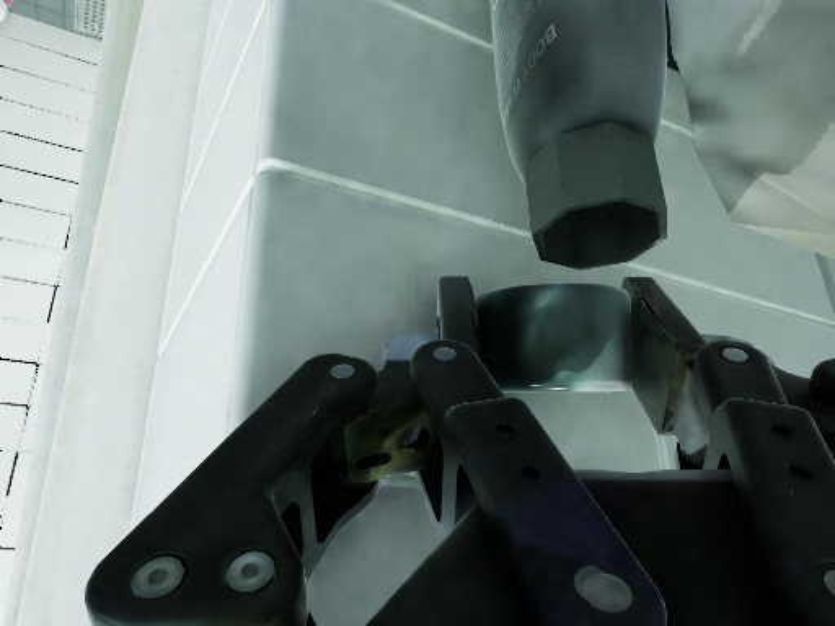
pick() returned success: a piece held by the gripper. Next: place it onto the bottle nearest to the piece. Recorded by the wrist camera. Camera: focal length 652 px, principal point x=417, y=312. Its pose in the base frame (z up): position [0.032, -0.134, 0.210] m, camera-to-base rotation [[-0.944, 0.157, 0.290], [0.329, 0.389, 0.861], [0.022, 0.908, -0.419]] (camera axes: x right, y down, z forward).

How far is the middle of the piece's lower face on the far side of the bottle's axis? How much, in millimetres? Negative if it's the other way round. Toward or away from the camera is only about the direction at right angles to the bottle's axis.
+6.6

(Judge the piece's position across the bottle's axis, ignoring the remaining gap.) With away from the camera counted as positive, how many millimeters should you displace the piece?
-6.6 mm

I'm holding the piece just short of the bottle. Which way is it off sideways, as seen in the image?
Left.

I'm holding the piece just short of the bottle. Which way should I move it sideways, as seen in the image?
Right.

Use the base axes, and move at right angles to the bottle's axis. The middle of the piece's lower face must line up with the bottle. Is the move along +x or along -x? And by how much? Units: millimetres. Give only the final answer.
-x, 13.3 mm

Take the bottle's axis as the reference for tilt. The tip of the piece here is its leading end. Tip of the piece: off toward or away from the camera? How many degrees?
Toward, 18°

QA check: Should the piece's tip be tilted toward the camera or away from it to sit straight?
The tip should be tilted 18° away from the camera.

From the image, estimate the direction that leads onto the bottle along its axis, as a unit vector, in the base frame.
[0.00, 0.00, -1.00]

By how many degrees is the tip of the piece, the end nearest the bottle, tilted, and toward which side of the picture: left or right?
6° to the right

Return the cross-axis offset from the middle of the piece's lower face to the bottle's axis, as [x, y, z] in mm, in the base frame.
[-13.3, -5.9, 0.0]

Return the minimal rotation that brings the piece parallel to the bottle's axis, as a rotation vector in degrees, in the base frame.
[18, -7, 0]

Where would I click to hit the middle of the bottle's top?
x=600, y=237

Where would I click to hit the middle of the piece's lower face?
x=550, y=292

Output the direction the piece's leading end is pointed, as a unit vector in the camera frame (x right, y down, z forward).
[-0.01, -0.99, 0.10]

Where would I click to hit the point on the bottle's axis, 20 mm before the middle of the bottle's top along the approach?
x=613, y=316

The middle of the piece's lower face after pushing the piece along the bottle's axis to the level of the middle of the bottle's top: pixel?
x=546, y=259
